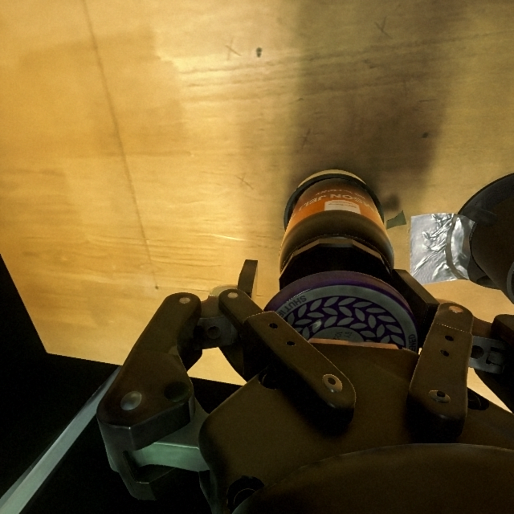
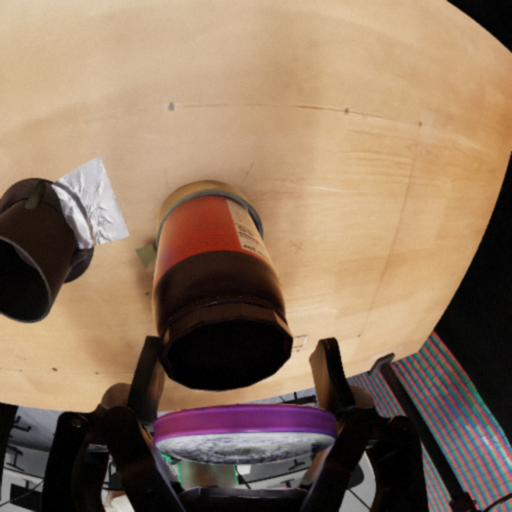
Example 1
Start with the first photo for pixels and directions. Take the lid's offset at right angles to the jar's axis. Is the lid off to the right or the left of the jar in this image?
The left
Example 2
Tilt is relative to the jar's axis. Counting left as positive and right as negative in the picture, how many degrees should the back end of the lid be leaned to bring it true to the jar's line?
9°
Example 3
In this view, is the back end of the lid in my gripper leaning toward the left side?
No
